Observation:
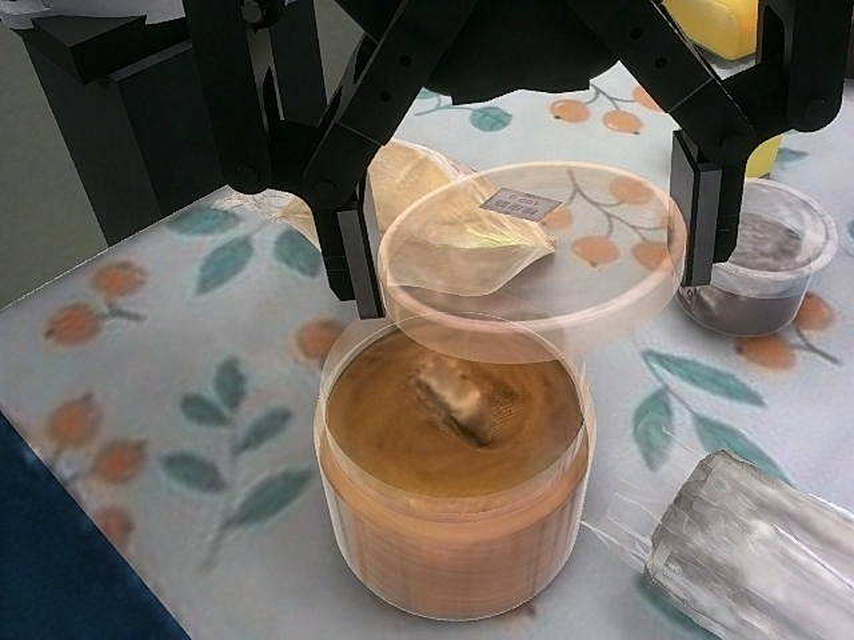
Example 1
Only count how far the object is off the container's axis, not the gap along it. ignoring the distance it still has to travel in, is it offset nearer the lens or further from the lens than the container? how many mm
further from the lens, 22.8 mm
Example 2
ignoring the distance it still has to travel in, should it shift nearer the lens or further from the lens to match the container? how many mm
nearer the lens, 22.8 mm
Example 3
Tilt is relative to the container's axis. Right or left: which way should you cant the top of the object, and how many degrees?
Right, 9 degrees
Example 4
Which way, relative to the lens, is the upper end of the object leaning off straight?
Away from the lens
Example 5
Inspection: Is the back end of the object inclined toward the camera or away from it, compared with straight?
The back end is inclined 9° away from the camera.
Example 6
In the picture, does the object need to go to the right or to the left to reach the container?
It needs to go to the left.
